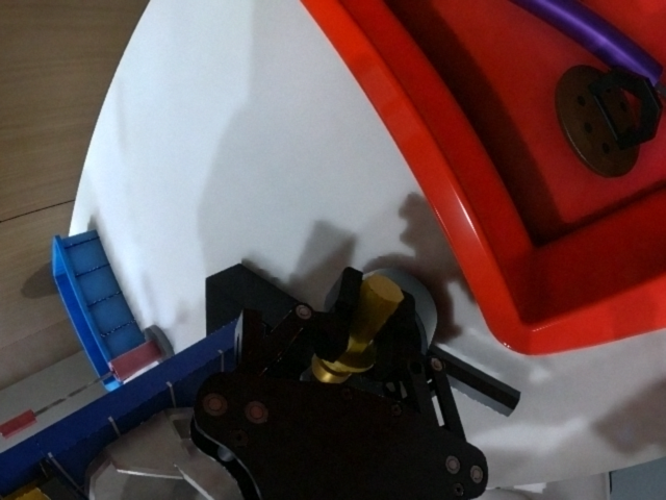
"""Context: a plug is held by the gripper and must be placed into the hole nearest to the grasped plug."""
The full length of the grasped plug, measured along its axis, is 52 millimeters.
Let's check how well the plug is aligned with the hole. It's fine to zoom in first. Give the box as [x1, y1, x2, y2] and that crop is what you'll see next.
[270, 200, 500, 430]
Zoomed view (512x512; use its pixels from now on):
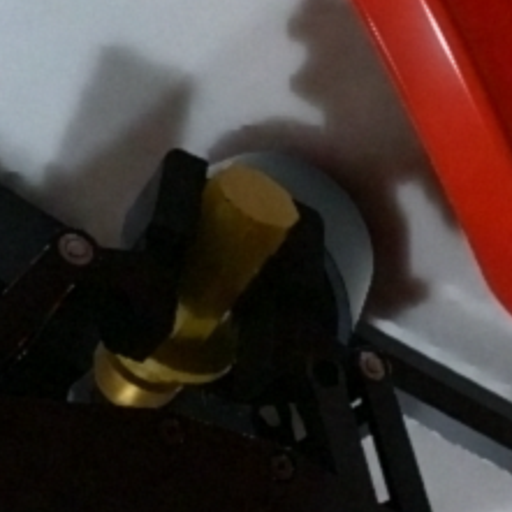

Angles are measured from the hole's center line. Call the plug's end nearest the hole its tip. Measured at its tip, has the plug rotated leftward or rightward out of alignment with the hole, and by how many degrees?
Leftward, 13°

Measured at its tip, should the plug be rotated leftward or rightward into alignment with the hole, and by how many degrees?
Rightward, 13°
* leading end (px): (128, 381)
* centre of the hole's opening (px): (142, 408)
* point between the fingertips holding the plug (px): (223, 218)
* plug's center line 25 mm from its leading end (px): (184, 302)
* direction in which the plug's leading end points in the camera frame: [-0.42, 0.78, 0.46]
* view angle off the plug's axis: 45°
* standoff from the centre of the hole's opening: 7.7 mm
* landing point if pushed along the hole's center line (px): (120, 405)
